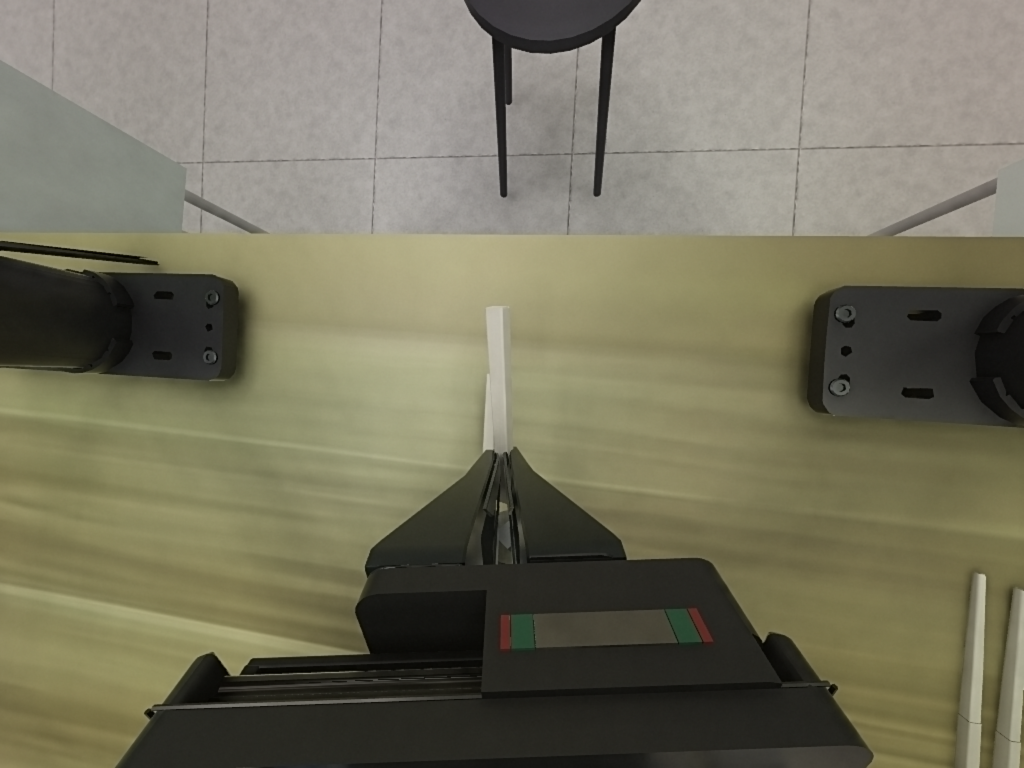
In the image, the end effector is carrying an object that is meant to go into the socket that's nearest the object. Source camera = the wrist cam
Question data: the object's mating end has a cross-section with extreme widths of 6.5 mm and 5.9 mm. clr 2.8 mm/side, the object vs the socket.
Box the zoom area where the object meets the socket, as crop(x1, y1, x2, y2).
crop(440, 430, 570, 560)
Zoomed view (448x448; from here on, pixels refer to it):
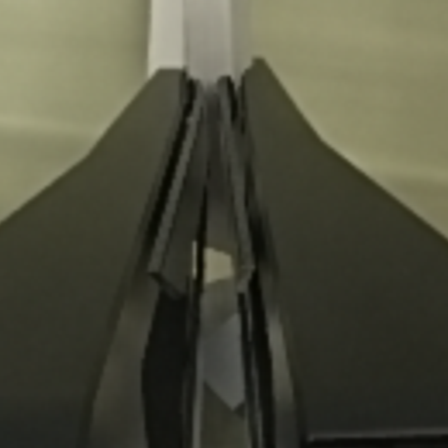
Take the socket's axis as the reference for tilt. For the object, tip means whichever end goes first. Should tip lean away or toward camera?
away
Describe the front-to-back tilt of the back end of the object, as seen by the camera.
Leaning away from the camera
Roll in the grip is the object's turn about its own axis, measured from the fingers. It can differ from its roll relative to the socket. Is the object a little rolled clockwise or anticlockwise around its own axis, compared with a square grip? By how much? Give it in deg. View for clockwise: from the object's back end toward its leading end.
clockwise, 28°
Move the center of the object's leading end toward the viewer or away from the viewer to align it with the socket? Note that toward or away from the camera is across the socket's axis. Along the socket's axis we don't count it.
toward
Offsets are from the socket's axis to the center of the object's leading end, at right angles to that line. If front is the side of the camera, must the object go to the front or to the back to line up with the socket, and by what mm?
To the front, 10.8 mm.
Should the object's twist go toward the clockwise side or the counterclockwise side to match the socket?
clockwise
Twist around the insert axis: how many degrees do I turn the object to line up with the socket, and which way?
19°, clockwise
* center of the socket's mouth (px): [247, 361]
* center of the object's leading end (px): [227, 239]
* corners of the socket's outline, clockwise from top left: [183, 359], [246, 303], [311, 364], [247, 425]
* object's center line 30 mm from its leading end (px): [219, 39]
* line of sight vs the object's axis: 51°
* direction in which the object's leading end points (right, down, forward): [0.03, 0.94, 0.33]
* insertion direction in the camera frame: [0.02, 0.83, 0.55]
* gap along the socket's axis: 10.5 mm
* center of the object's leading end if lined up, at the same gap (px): [245, 313]
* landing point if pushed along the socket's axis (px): [230, 288]
